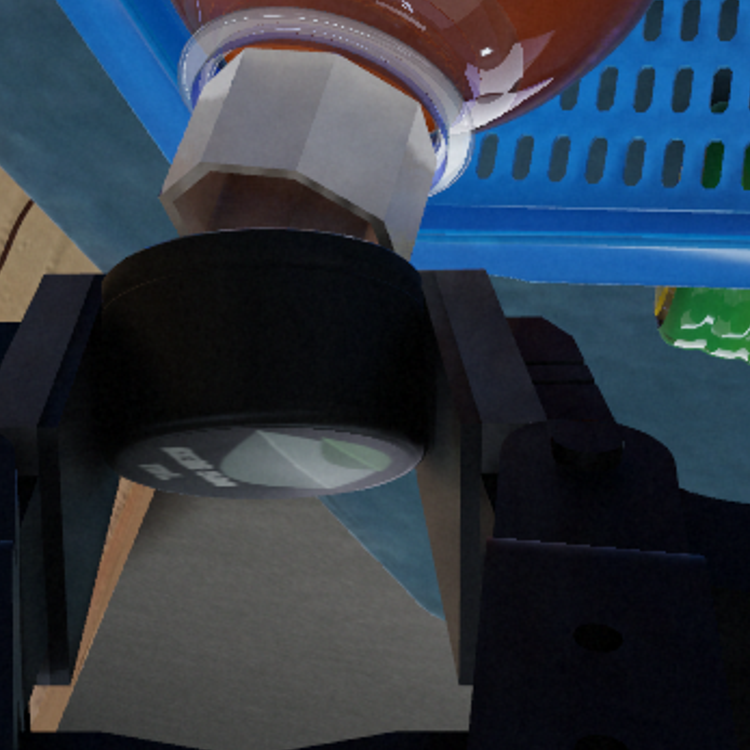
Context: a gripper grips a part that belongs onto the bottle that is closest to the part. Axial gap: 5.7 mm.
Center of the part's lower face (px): (261, 286)
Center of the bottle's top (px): (280, 237)
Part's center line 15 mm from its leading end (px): (264, 443)
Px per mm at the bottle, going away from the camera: 5.0
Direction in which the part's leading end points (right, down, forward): [-0.01, -0.87, 0.49]
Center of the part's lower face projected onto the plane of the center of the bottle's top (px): (278, 237)
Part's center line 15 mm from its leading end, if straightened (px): (212, 427)

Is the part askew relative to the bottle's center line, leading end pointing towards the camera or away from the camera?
Towards

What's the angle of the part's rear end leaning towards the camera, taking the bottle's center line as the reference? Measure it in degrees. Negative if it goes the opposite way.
-6
